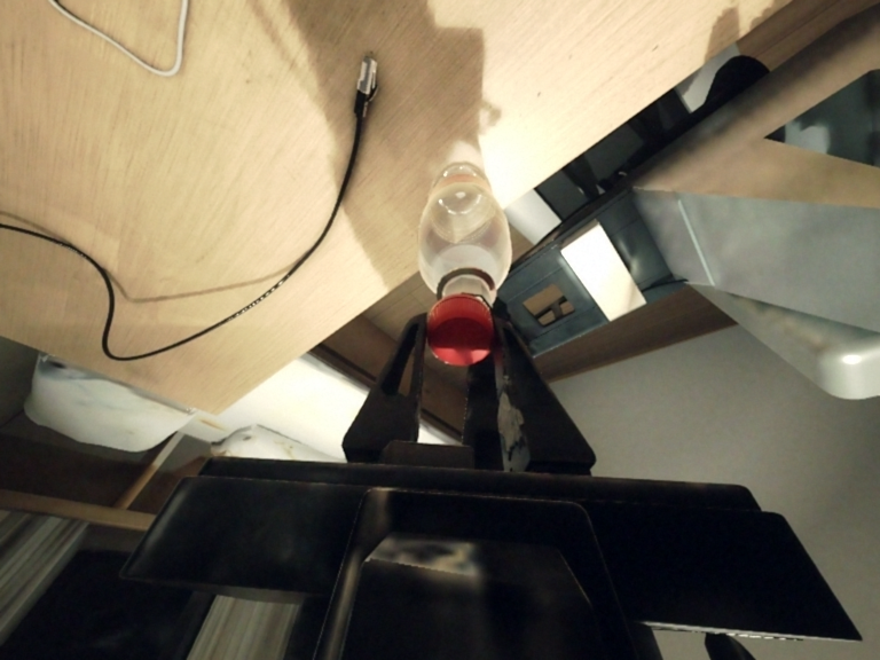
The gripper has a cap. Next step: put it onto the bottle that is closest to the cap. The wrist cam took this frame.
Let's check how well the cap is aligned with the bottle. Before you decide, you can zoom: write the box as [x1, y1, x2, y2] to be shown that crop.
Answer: [400, 250, 520, 370]
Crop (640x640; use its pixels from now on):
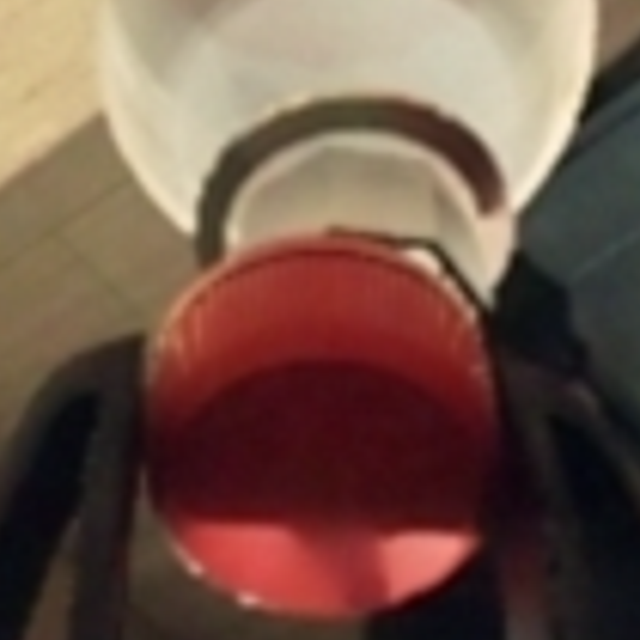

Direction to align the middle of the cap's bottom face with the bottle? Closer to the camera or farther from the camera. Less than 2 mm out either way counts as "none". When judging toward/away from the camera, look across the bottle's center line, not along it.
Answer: none

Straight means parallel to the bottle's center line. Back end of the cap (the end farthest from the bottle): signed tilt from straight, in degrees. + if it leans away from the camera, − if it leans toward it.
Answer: -10°

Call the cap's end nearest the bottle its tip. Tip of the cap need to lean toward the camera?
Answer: Yes

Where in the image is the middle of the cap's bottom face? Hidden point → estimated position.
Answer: [318, 383]

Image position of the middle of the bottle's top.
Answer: [356, 333]

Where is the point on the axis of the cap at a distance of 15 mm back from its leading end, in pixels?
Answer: [321, 479]

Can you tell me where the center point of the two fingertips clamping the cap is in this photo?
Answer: [319, 395]

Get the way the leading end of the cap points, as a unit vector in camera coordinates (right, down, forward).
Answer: [0.05, -0.56, 0.83]

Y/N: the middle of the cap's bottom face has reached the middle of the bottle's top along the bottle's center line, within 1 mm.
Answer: No

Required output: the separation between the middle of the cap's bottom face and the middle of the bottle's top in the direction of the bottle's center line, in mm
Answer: 6.6 mm

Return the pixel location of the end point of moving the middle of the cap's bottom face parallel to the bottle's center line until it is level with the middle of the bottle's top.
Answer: [317, 338]

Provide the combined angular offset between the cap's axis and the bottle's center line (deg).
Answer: 10°
